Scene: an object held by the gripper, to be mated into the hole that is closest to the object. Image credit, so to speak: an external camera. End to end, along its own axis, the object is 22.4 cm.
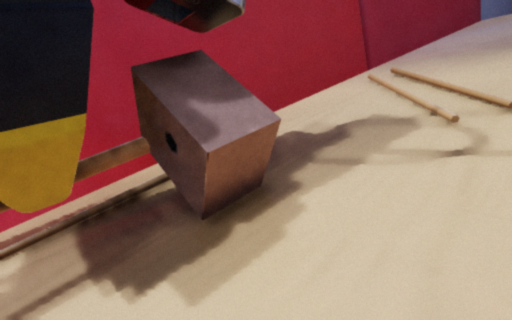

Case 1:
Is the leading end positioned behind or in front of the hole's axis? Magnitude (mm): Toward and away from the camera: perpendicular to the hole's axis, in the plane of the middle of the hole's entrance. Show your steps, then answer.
Leading end at (146, 144), hole at (171, 142)
Gap along the axis ≈ 10.1 mm
Pushed straight in, it lands at (167, 136)
Its miss has a component of 1.0 px away from the viewer
Scale that way ≈ 0.74 px/mm
Offset = 1.0 / 0.74 = 1.4 mm
Final answer: 1.4 mm behind
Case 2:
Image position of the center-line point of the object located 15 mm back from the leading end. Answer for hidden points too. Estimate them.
(111, 157)
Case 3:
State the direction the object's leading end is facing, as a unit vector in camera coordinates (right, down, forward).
[0.74, -0.40, 0.54]
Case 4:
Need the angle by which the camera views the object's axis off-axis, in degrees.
74
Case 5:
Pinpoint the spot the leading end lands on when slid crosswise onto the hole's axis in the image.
(150, 151)
